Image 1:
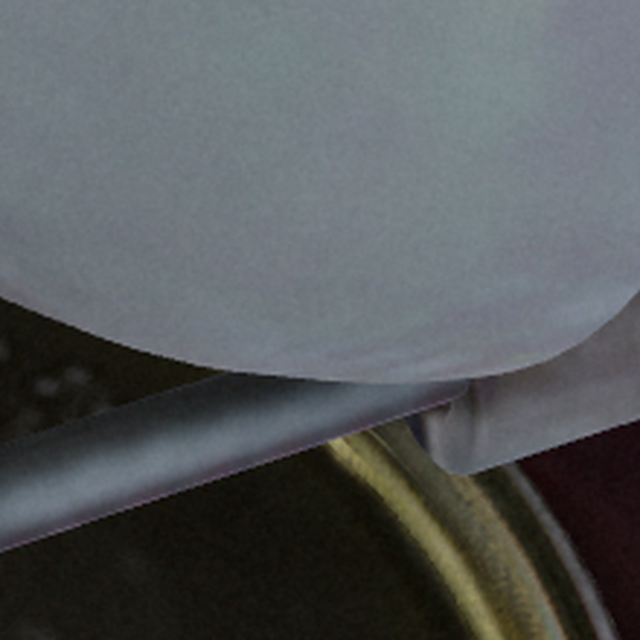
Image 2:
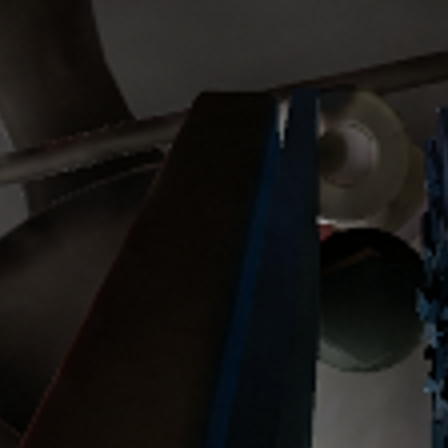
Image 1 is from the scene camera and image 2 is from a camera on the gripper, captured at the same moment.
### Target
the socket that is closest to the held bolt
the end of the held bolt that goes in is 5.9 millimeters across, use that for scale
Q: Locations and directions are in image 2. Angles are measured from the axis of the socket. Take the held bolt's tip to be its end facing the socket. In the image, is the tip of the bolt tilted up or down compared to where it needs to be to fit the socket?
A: up

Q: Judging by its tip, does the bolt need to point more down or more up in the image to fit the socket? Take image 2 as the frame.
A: down

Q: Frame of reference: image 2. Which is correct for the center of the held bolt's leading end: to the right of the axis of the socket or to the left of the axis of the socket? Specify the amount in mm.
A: Left, 2.7 mm

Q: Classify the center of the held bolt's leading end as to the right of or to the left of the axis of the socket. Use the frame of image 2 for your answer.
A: Left

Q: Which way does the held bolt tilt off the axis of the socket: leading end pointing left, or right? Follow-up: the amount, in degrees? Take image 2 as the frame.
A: Right, 0.6°

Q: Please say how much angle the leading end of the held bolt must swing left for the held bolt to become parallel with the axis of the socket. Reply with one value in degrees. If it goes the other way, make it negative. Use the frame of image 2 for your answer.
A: +0.6

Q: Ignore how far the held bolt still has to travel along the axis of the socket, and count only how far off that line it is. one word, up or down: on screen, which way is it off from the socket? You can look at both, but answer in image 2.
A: down
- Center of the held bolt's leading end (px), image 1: (453, 349)
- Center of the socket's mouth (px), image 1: (423, 370)
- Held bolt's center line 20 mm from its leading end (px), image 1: (166, 443)
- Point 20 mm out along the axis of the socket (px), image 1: (149, 460)
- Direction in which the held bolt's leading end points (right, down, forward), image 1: [0.88, -0.31, 0.36]
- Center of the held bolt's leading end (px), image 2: (323, 249)
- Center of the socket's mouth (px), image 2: (344, 154)
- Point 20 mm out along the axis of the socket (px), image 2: (370, 157)
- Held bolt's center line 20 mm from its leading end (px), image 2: (342, 275)
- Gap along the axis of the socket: 1.9 mm
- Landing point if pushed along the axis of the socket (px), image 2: (321, 248)
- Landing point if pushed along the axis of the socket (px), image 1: (480, 340)
